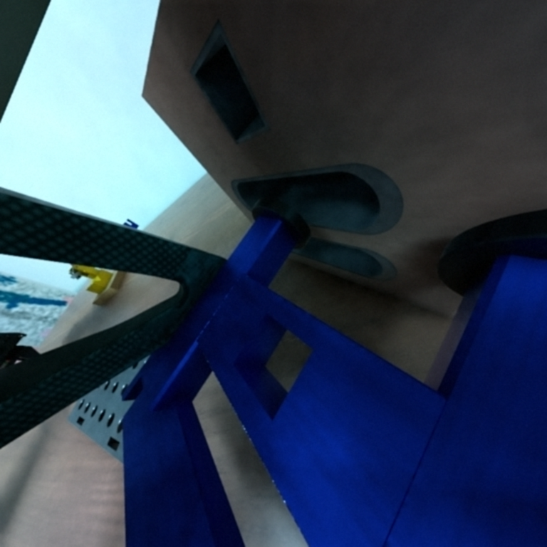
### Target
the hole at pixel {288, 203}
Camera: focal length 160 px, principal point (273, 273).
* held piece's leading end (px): (359, 233)
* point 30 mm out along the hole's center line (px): (250, 254)
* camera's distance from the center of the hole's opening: 8.1 cm
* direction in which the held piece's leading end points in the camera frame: [0.55, -0.83, 0.13]
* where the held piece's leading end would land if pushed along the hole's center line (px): (389, 185)
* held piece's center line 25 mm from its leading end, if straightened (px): (303, 322)
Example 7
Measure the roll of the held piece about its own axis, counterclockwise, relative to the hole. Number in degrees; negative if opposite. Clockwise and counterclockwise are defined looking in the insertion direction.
-1
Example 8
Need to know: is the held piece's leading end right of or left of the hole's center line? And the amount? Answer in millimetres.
24.1 mm right
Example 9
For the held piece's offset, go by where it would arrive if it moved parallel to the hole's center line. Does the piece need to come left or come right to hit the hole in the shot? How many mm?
Left, 24.1 mm
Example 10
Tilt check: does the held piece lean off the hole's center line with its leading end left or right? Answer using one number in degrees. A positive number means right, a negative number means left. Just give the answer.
-1
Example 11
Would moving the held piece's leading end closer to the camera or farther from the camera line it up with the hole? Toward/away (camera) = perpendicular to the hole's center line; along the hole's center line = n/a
farther
